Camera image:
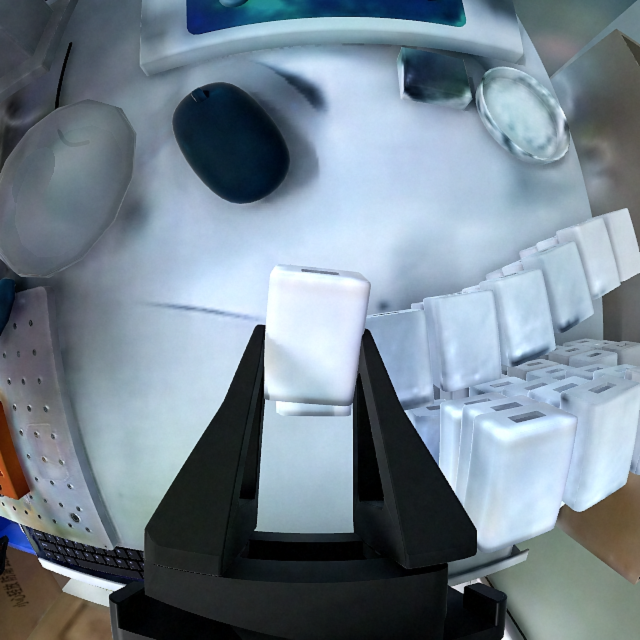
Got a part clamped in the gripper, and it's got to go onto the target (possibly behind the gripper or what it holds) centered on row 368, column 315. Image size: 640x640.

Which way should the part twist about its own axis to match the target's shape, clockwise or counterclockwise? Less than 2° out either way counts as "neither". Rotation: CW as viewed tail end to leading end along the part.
Counterclockwise
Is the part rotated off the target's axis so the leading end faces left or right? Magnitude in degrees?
1° left
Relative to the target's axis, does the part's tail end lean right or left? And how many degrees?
1° right
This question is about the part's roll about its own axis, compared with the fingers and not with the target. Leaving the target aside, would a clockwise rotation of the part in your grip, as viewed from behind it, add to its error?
Yes
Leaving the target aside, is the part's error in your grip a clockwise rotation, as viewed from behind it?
Yes
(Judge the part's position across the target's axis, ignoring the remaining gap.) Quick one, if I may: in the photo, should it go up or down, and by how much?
Down, 20.7 mm
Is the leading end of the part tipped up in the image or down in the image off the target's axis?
Up
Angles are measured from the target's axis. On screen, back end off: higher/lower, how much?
Lower, 16°
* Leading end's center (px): [312, 323]
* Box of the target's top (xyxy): [278, 317, 350, 416]
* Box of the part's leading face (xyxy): [268, 263, 361, 377]
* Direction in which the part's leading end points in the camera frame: [-0.04, -0.32, 0.95]
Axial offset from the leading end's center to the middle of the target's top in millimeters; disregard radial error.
Can't tell exactly from nearly end-on: probably 2 to 17 mm. A side view would help.
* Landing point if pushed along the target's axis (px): [312, 322]
